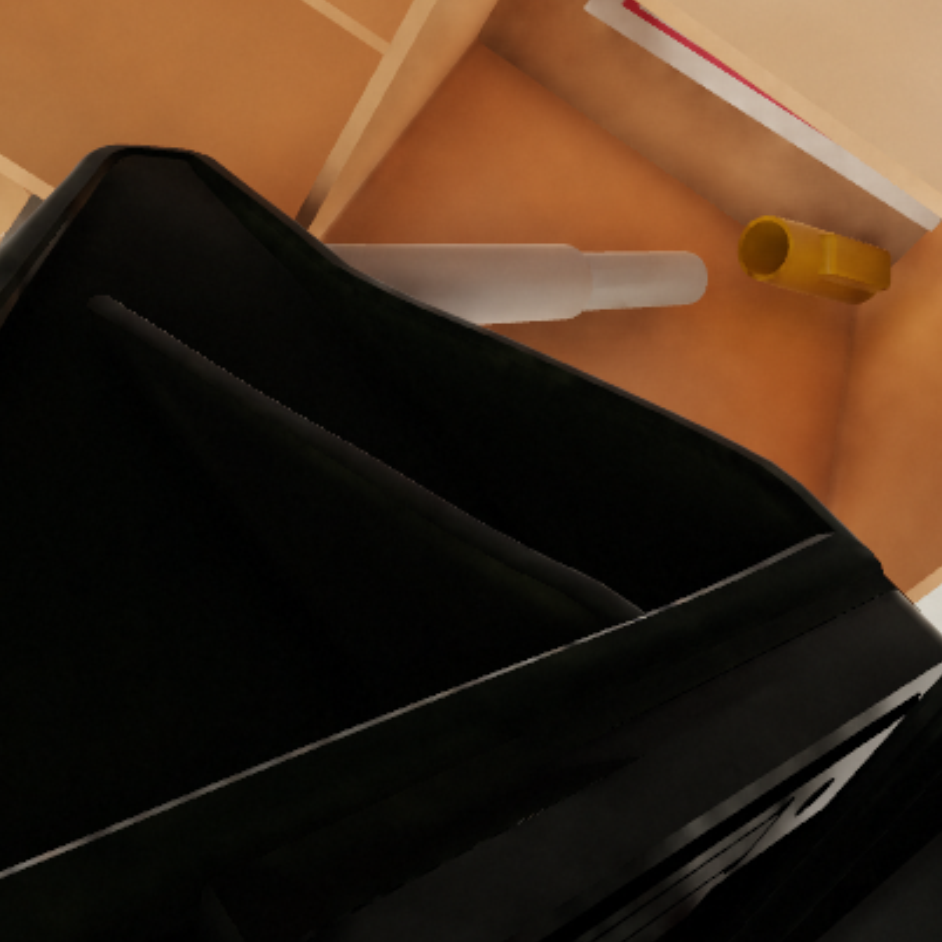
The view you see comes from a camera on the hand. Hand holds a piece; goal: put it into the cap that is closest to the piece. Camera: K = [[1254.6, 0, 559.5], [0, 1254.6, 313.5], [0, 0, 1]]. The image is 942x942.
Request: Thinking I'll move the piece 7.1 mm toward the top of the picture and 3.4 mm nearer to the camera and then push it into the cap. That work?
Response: Not yet. Swing the piece's back end 9° toward the top of the picture, pivoting on its leading end. Then make that move, and slide it straight in.
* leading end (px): [686, 278]
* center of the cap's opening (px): [764, 248]
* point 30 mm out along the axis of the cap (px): [642, 213]
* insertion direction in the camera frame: [0.66, 0.11, 0.75]
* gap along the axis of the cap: 12.5 mm
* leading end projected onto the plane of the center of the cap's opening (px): [734, 289]
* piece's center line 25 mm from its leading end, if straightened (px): [573, 252]
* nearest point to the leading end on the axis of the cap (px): [717, 234]
